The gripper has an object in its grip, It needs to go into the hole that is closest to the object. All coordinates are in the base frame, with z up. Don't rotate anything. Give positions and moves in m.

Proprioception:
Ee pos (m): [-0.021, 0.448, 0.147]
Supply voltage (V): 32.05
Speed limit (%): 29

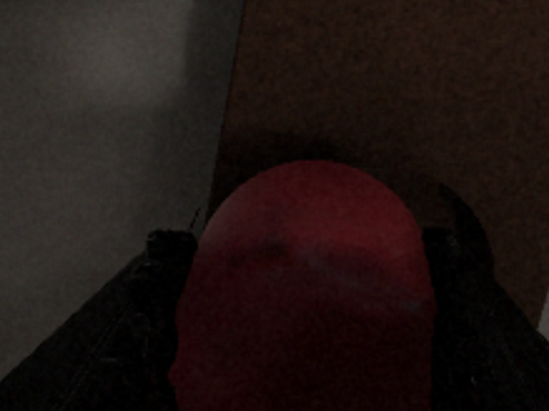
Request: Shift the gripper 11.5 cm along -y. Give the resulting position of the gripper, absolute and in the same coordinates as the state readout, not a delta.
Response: [-0.021, 0.333, 0.147]
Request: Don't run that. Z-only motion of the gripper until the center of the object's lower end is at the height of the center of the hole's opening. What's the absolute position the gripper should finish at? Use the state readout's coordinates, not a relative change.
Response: [-0.021, 0.448, 0.137]
